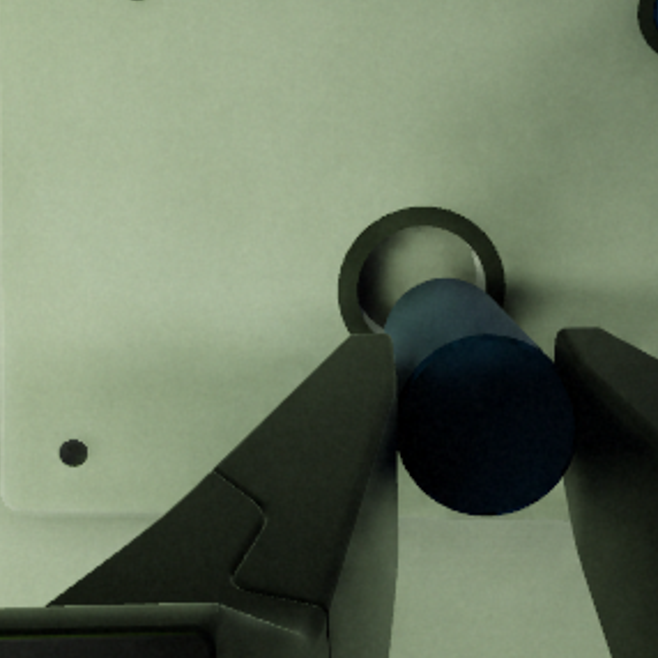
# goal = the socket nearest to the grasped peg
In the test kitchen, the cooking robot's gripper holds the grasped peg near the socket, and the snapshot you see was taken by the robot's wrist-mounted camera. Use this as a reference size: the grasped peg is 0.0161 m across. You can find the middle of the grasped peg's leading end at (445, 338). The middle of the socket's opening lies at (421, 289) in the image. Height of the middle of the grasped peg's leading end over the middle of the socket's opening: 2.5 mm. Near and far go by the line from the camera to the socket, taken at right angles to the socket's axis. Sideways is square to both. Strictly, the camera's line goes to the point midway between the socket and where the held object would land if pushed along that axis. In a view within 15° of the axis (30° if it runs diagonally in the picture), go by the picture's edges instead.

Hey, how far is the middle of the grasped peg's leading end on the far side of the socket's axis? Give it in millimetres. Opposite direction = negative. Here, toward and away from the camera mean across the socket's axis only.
6.6
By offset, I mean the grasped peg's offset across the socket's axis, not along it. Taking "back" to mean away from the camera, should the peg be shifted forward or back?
forward
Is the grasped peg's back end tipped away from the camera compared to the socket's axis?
no
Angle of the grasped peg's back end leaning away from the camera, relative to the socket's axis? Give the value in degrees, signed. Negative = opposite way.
-8.0
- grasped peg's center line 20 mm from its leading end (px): (458, 366)
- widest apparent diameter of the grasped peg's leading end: 123 px
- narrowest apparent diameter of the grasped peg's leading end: 121 px
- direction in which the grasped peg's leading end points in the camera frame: [0.00, -0.07, 1.00]
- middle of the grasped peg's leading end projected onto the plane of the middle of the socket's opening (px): (442, 333)
